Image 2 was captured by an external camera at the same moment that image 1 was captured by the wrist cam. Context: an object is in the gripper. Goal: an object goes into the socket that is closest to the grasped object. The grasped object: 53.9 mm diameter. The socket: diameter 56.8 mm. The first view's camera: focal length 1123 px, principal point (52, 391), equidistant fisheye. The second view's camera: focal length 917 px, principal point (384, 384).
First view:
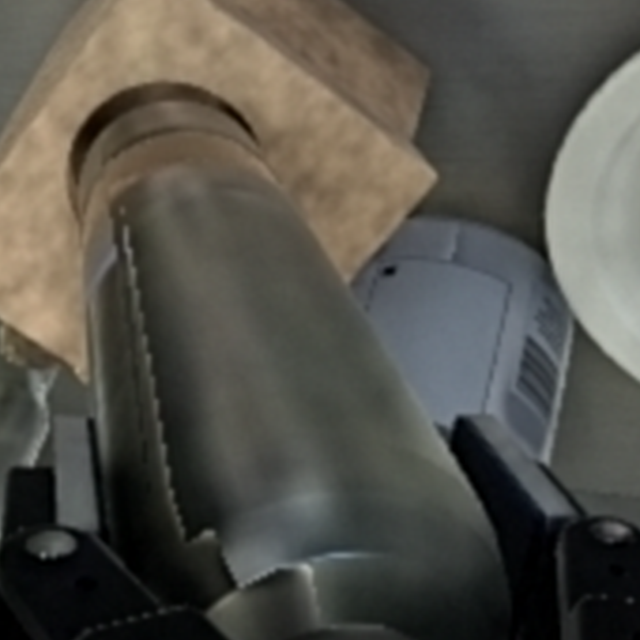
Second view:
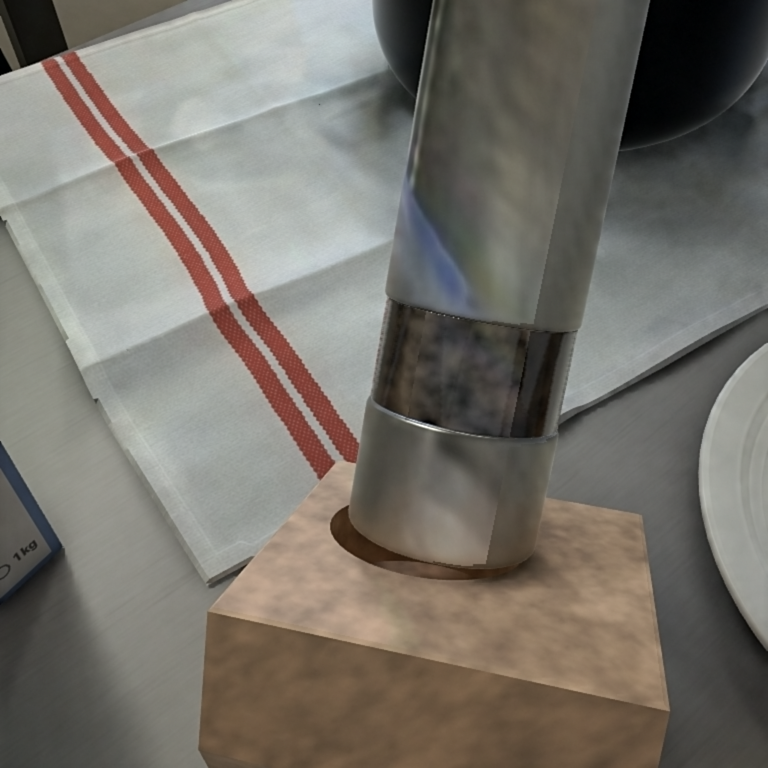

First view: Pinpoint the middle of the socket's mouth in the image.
(165, 178)
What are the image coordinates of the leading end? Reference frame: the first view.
(173, 192)
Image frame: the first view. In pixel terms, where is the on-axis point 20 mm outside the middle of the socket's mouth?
(166, 201)
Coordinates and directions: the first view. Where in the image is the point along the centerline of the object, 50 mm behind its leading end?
(192, 251)
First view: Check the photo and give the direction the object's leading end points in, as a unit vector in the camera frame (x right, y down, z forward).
[0.00, -0.45, 0.89]
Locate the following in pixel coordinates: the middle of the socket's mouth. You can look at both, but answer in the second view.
(427, 533)
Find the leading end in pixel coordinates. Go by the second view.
(440, 531)
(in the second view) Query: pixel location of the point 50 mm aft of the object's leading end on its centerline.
(472, 361)
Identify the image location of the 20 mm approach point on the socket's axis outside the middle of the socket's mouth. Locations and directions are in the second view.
(436, 469)
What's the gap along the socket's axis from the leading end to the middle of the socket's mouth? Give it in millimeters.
2 mm
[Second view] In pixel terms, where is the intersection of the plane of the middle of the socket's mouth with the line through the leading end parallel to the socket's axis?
(439, 538)
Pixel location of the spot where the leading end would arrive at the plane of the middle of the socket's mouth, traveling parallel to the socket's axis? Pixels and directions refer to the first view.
(173, 189)
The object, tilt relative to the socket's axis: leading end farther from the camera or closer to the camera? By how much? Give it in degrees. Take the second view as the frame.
Closer, 4°
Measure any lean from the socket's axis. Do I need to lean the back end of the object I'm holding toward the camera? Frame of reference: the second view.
Yes.
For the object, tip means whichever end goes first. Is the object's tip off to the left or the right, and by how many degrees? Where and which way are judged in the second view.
The left, 3°
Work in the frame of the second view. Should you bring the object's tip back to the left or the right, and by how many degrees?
The right, 3°
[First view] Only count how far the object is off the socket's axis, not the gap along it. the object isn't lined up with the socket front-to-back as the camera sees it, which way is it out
back, away from the camera
